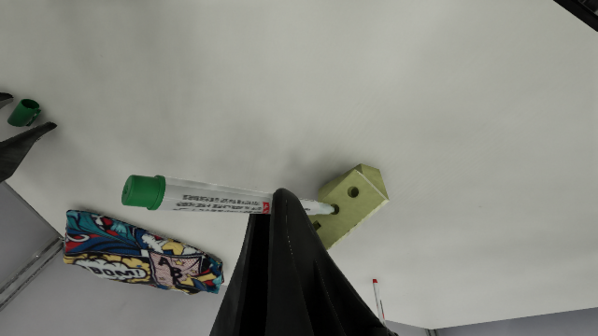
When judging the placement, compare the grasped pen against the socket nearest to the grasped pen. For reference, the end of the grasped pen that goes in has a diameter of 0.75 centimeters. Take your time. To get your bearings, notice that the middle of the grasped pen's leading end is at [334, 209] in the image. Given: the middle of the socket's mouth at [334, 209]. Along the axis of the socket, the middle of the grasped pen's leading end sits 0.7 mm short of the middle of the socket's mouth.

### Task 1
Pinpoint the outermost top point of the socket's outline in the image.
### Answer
[333, 203]
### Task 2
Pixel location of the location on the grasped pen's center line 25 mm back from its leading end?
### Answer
[319, 208]
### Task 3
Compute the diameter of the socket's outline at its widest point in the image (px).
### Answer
11
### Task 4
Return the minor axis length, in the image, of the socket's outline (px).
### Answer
10
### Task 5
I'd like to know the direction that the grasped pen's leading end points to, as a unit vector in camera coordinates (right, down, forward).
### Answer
[0.59, 0.22, 0.78]
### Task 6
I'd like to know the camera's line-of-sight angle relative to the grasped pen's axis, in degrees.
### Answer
26
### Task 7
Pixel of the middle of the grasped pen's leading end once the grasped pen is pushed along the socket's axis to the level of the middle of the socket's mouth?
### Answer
[334, 209]
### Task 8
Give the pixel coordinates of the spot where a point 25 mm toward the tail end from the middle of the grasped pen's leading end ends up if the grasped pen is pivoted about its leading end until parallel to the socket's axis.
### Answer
[322, 210]
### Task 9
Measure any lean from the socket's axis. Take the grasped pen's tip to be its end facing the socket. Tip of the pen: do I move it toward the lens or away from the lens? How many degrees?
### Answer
Away from the lens, 6°
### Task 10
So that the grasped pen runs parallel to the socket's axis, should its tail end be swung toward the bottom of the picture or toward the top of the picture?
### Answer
down
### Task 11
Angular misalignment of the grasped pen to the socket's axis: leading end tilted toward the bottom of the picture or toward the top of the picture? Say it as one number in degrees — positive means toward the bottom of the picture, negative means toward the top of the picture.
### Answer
4
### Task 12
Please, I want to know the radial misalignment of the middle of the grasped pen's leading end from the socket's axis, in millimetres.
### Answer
0.6
